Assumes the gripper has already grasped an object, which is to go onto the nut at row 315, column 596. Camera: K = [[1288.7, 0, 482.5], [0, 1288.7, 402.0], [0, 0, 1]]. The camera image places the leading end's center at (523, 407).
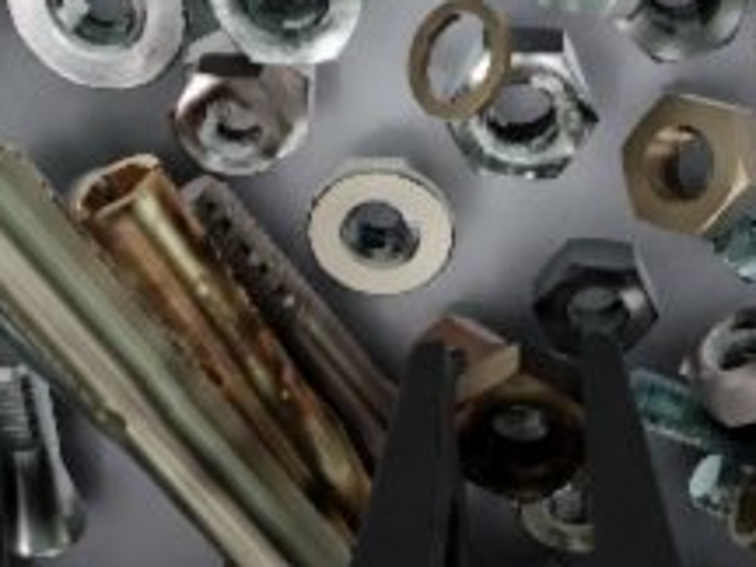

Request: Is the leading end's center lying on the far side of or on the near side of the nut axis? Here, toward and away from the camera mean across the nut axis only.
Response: far side

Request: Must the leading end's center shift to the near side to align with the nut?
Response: yes

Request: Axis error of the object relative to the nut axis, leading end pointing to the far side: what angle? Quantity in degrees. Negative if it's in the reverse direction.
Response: 9

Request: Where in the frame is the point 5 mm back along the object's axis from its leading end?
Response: (523, 431)

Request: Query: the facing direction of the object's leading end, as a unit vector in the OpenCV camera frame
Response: [0.03, -0.52, 0.85]

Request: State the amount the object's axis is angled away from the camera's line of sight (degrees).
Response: 32 deg

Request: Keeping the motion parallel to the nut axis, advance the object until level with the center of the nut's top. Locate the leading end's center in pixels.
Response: (523, 358)
